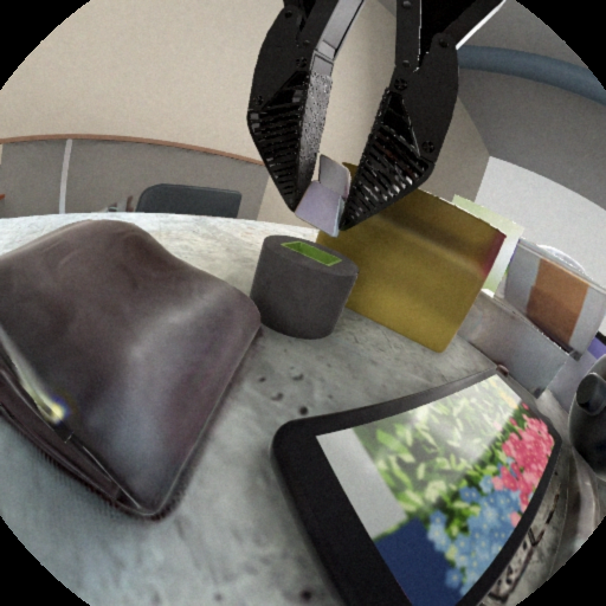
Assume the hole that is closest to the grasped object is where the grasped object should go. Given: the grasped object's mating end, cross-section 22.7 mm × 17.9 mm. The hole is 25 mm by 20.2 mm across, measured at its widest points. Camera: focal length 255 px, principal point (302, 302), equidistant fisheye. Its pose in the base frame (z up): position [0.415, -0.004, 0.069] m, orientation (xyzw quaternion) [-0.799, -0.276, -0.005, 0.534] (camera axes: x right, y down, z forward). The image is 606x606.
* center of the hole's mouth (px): (312, 252)
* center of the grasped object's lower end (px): (316, 227)
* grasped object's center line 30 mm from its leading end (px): (345, 176)
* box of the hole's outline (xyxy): [283, 242, 339, 264]
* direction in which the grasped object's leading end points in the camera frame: [-0.48, 0.82, 0.31]
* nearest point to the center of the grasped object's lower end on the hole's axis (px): (321, 228)
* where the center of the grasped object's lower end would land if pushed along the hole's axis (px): (308, 251)

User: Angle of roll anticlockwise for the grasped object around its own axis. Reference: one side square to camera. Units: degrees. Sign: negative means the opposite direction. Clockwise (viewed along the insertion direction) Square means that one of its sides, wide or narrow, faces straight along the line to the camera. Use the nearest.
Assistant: -12

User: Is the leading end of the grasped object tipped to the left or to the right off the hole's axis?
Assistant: left

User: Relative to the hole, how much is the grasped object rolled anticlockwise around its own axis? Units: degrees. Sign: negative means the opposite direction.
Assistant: 8

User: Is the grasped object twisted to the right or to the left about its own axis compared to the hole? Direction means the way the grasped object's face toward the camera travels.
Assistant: right

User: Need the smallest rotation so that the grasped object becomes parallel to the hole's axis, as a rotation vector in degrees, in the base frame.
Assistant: [10, -8, 0]

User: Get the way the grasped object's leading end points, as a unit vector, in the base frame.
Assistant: [-0.13, -0.17, -0.98]

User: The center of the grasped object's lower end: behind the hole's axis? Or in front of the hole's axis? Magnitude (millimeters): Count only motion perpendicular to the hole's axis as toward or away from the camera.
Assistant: Can't tell exactly from this view: probably between 11.0 mm in front and 0.0 mm. I'd look again from closer, or from another side.

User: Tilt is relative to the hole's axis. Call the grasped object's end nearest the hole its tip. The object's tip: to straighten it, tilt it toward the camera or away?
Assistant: Away, by 6°.

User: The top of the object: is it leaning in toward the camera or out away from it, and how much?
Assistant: Out away from the camera, 6 degrees
